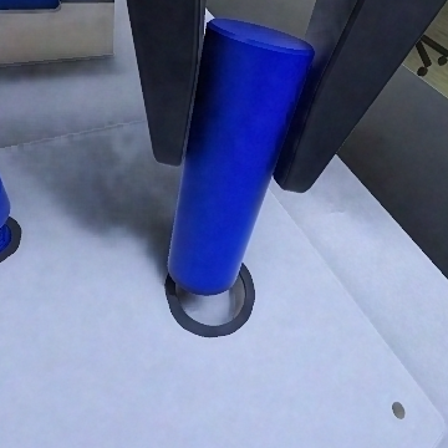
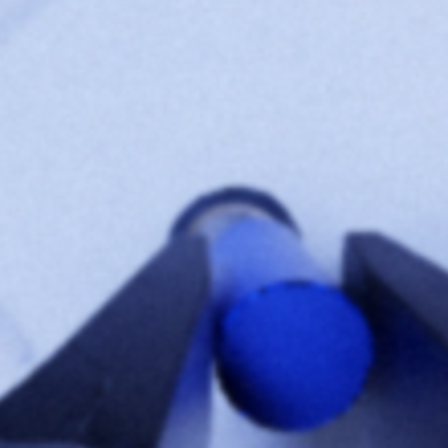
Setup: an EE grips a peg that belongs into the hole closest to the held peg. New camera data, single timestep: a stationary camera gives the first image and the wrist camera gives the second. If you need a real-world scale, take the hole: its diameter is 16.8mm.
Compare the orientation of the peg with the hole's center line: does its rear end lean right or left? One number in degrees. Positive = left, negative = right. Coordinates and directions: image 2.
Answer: -6
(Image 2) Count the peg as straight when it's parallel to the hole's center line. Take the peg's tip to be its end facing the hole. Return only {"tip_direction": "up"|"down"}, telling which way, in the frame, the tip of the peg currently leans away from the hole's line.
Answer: {"tip_direction": "up"}
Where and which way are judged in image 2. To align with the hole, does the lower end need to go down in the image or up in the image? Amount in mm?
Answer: up, 3 mm
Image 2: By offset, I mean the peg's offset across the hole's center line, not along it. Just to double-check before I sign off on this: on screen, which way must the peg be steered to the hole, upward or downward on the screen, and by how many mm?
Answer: Upward, 3 mm
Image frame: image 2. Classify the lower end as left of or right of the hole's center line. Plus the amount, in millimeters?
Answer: right, 4 mm
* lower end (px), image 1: (202, 268)
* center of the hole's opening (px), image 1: (211, 288)
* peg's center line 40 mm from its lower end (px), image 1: (246, 100)
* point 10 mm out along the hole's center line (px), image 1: (223, 271)
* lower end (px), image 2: (256, 269)
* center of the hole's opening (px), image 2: (234, 256)
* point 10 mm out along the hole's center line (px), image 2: (230, 246)
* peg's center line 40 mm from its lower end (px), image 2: (283, 334)
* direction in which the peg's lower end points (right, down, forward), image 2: [-0.06, -0.02, 1.00]
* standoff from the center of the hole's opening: 4 mm
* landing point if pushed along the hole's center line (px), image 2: (257, 272)
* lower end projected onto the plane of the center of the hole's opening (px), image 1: (198, 274)
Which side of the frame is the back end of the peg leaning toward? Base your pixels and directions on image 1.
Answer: Left
